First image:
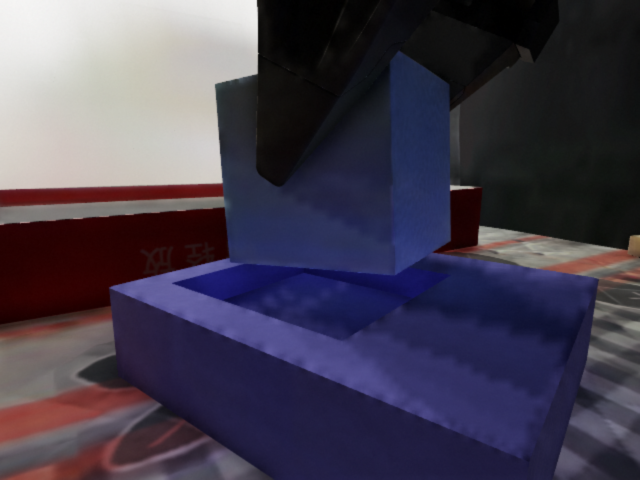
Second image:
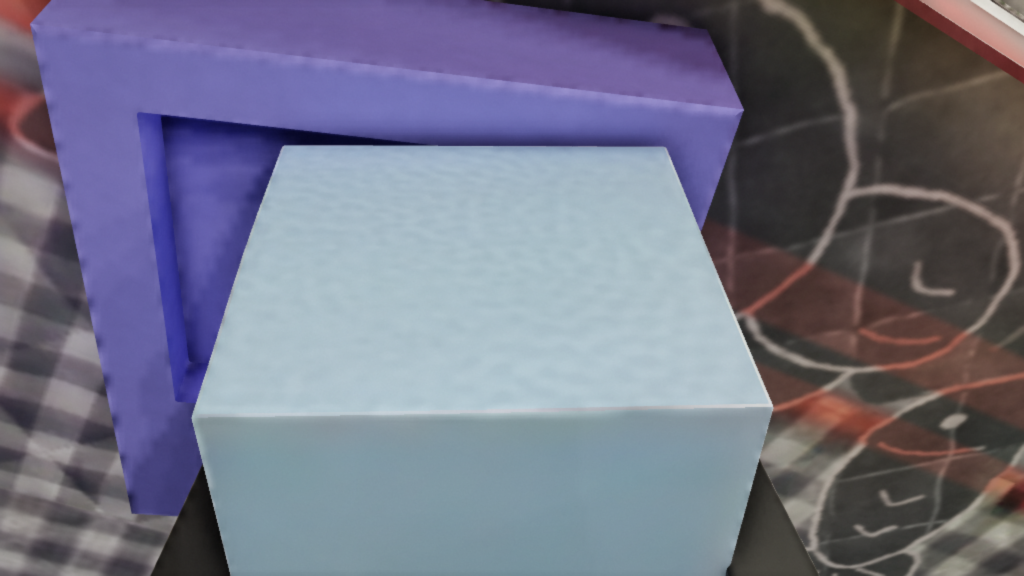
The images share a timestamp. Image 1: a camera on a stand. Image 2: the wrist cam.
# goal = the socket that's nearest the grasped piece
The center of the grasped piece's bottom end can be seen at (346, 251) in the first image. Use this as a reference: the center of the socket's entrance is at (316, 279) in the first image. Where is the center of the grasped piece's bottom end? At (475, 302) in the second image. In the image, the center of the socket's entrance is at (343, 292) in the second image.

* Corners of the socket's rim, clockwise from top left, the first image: (170, 283), (303, 248), (451, 275), (342, 341)
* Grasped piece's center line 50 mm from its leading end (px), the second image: (483, 534)
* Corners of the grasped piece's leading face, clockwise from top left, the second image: (281, 144), (667, 144), (627, 425), (319, 430)

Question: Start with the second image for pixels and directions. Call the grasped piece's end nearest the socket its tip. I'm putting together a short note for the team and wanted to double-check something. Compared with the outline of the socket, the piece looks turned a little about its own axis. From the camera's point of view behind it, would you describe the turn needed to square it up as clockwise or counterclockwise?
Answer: Clockwise

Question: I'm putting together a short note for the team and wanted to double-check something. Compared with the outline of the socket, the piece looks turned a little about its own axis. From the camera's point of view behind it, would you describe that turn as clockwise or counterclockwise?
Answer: Counterclockwise
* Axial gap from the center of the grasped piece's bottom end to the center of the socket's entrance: 4.1 mm
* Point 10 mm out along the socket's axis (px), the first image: (316, 248)
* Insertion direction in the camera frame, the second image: [-0.03, -0.65, 0.76]

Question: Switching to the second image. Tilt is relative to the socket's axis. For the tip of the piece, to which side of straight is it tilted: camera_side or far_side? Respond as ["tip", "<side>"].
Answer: ["tip", "far_side"]
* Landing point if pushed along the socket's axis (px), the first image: (346, 262)

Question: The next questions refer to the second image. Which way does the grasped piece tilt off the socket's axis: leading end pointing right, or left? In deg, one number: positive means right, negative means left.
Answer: -1

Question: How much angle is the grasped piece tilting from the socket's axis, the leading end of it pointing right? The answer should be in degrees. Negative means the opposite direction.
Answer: -1
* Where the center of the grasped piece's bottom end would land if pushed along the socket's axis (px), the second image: (475, 286)
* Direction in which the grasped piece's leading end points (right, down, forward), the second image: [-0.05, -0.58, 0.81]
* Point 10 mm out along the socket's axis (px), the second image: (336, 331)

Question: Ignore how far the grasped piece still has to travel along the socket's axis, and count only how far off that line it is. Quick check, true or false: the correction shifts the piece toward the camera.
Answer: False

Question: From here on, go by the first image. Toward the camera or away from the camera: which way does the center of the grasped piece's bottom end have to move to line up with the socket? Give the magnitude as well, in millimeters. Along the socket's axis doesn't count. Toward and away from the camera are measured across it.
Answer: Toward, 21.0 mm
